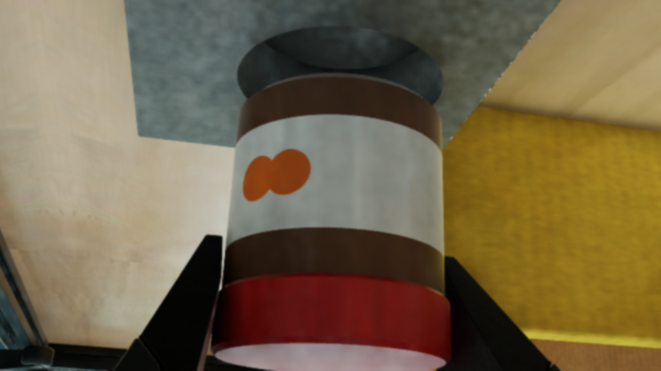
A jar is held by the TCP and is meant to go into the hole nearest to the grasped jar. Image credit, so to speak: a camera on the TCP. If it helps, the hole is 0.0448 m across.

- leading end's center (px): [340, 118]
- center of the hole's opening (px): [340, 85]
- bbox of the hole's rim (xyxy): [237, 26, 443, 131]
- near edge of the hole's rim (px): [342, 26]
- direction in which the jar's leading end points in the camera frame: [0.03, -0.93, 0.38]
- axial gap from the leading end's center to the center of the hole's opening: 6.5 mm
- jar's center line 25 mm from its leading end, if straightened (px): [335, 225]
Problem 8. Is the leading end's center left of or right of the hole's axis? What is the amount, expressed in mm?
0.3 mm right
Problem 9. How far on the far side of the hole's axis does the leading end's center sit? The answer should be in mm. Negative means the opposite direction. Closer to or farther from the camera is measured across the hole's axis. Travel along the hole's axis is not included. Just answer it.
2.9
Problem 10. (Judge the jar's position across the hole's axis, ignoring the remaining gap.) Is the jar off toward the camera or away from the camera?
away from the camera
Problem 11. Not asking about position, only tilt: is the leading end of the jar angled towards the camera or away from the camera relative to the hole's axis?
towards
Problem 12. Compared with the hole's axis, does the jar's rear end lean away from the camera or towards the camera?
away
